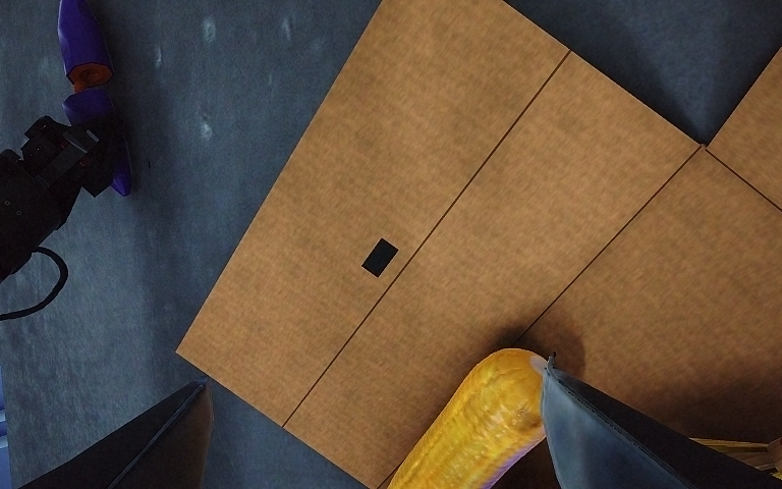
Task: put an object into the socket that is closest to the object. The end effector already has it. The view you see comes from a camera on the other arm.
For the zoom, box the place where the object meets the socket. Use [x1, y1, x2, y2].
[30, 40, 140, 150]
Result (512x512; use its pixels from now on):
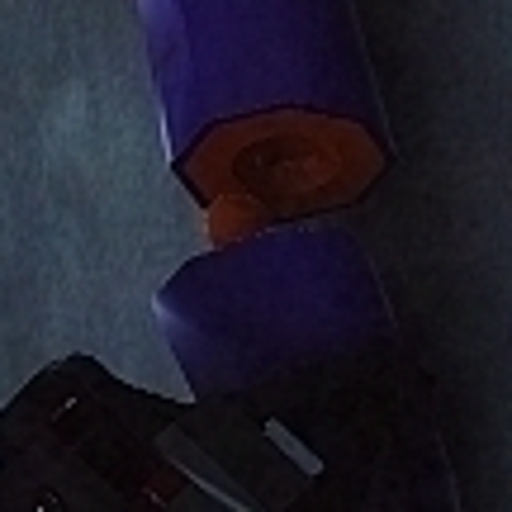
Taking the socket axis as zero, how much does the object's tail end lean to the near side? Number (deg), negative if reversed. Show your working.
Leading end at (227, 198)
20 mm back along its center line: (273, 303)
If it were straight, that would be at (252, 299)
The difference has a component of 9.5 px to the far side
At about 3.19 px/mm, that's 9.5 / 3.19 = 3.0 mm
Its tail end leans asin(3.0 / 20) = 9° that way, so its leading end points to the near side
Answer: -9
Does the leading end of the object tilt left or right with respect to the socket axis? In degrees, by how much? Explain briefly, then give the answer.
Leading end at (227, 198)
20 mm back along its center line: (273, 303)
If it were straight, that would be at (252, 299)
The difference has a component of 19.0 px right
At about 6.36 px/mm, that's 19.0 / 6.36 = 3.0 mm
Its tail end leans asin(3.0 / 20) = 9° that way, so its leading end points left
Answer: 9° left
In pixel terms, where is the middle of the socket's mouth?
(285, 164)
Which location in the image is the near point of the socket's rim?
(279, 136)
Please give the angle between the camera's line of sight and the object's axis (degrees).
66
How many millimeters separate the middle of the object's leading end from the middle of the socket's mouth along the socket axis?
3.3 mm
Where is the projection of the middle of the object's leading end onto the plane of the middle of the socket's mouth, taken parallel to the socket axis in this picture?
(223, 182)
